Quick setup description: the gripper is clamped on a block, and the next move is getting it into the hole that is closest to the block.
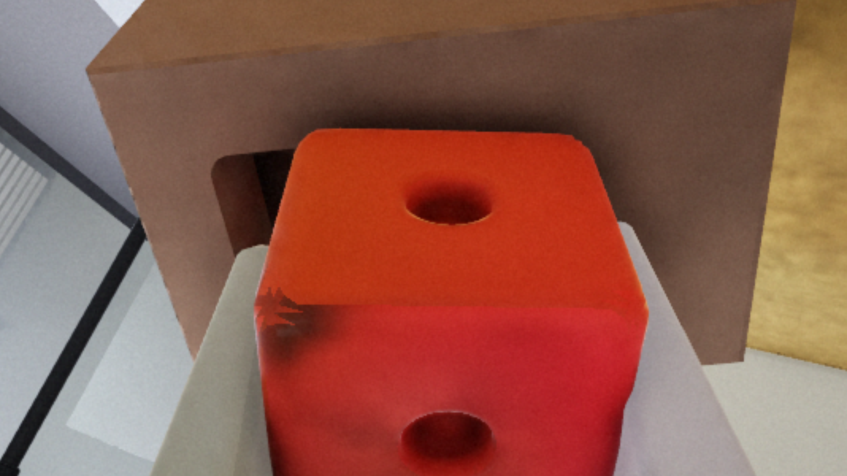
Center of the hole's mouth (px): (364, 257)
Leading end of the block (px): (439, 243)
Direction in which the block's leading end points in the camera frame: [-0.02, -0.55, 0.84]
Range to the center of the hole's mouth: 11.0 cm
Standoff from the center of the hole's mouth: 4 mm
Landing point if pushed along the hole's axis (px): (438, 224)
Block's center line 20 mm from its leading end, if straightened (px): (443, 350)
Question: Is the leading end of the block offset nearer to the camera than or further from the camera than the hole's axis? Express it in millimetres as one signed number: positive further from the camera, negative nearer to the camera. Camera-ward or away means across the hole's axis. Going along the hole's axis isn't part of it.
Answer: -6
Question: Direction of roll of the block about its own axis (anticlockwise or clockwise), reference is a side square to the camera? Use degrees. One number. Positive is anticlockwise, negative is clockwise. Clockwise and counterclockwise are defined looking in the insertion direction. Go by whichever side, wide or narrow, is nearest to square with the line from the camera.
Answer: -3.8
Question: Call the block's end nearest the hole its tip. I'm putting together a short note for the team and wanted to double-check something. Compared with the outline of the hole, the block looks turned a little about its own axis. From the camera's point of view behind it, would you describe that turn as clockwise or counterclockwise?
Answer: Clockwise
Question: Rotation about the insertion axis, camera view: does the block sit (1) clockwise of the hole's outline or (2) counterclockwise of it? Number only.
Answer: 1
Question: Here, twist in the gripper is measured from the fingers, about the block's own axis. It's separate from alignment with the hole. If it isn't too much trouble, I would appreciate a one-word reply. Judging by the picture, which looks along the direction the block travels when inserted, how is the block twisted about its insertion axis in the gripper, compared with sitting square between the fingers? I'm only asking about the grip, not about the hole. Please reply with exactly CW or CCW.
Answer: CW
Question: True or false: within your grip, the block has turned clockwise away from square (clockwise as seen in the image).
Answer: True
